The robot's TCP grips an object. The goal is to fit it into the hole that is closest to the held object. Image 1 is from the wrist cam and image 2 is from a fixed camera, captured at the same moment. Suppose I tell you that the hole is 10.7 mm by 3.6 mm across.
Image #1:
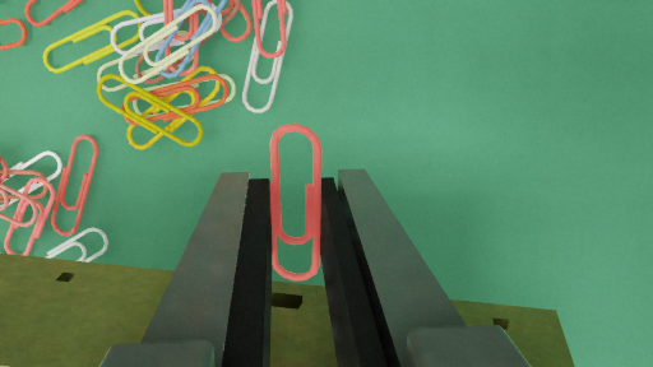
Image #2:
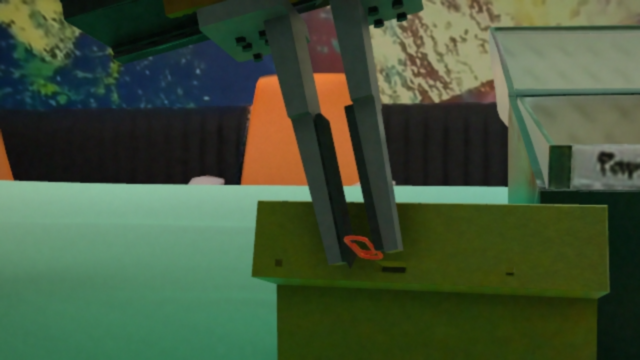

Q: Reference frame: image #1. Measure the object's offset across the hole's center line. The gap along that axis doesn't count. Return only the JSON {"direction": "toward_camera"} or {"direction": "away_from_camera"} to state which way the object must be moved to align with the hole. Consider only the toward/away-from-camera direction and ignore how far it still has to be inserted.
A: {"direction": "away_from_camera"}
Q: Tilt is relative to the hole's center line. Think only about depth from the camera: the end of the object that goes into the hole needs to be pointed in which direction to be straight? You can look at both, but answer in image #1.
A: Toward the camera
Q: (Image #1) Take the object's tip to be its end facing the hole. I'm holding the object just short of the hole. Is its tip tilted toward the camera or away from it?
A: Away from the camera.
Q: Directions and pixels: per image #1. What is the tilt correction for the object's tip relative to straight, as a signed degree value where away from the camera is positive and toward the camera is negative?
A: -5.3°
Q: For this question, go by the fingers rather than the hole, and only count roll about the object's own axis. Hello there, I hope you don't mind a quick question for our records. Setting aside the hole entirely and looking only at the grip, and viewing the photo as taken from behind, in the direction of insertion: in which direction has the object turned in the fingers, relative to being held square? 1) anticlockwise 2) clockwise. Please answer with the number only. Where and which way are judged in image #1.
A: 2
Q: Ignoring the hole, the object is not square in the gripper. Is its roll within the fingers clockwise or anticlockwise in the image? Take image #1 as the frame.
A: Clockwise
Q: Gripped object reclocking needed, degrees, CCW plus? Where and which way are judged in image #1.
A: +15.1°
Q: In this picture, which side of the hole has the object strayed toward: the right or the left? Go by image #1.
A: It has strayed toward the right.
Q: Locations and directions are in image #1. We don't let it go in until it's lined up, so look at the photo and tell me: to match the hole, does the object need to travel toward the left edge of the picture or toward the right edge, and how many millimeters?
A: Toward the left edge, 4.0 mm
